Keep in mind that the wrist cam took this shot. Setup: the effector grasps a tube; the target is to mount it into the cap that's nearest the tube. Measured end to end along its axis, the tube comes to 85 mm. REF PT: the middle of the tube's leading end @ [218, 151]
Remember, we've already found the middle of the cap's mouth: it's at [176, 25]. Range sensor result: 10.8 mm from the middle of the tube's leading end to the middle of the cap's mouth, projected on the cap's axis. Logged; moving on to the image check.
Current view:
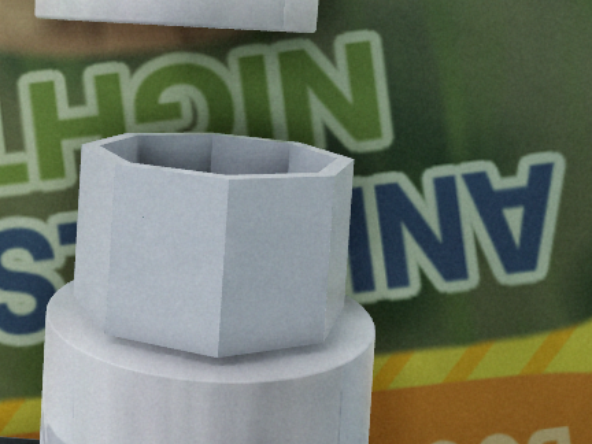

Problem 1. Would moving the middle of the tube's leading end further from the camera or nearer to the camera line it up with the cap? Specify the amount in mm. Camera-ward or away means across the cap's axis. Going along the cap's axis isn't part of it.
Unclear from this view: probably between 1.0 mm nearer and 20.0 mm further. I'd look again from closer, or from another side.
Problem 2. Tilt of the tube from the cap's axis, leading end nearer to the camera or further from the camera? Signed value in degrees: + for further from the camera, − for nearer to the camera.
0.0
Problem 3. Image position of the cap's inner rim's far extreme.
[179, 25]
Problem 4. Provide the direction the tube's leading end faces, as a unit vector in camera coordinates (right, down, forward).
[0.06, -1.00, -0.03]
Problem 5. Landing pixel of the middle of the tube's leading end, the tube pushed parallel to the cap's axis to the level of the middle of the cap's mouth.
[225, 28]
